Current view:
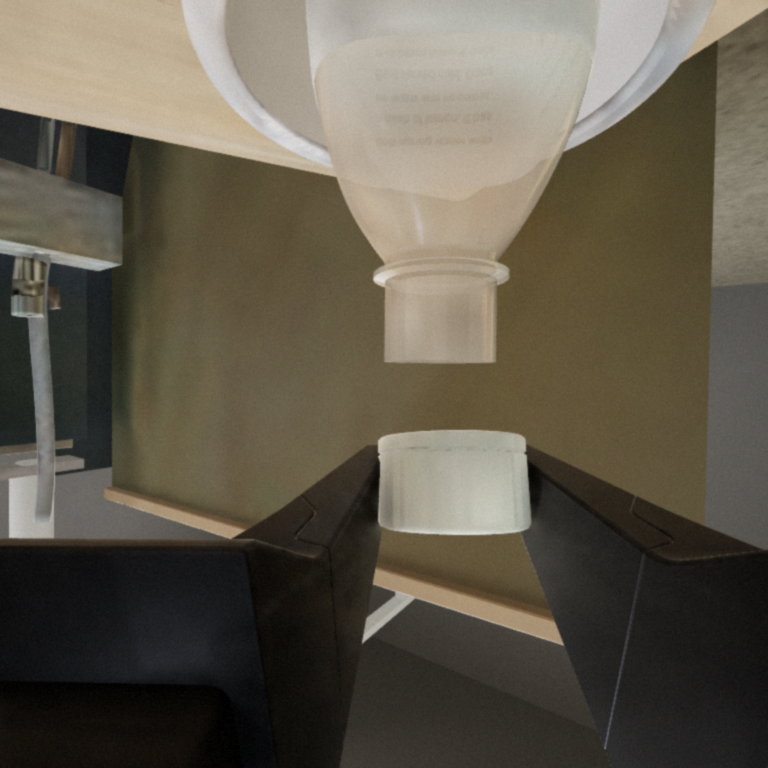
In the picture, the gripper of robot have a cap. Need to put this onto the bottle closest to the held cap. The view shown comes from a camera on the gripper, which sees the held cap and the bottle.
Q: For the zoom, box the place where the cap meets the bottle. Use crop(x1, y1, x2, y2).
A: crop(290, 330, 590, 630)
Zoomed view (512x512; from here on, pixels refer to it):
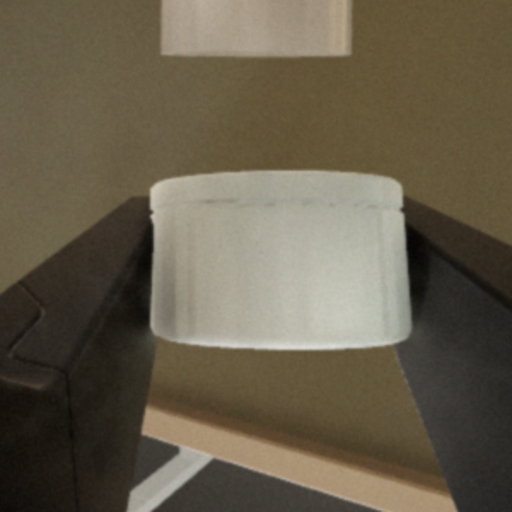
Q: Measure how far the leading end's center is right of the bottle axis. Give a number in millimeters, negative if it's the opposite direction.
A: 2.6
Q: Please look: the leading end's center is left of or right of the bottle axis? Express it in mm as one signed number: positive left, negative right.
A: -2.6
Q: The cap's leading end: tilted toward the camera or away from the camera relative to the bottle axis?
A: away
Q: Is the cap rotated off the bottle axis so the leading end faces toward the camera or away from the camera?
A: away
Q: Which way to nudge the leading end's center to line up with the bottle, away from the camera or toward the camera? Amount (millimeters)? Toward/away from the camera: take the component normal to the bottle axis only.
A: Hard to tell from this view: somewhere between 11.0 mm toward and 16.0 mm away. A closer look or another angle would help.
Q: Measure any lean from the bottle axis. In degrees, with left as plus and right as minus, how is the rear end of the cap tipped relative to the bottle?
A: -2°
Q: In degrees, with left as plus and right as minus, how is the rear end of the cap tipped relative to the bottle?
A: -2°
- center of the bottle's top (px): [254, 54]
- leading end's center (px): [272, 185]
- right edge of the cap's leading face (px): [399, 184]
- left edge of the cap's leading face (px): [151, 187]
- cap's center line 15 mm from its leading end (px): [276, 303]
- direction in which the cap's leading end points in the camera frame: [0.00, -0.97, 0.23]
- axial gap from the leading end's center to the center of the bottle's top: 17.3 mm
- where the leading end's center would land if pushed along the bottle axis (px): [274, 54]
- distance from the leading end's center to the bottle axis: 2.6 mm
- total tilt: 14°
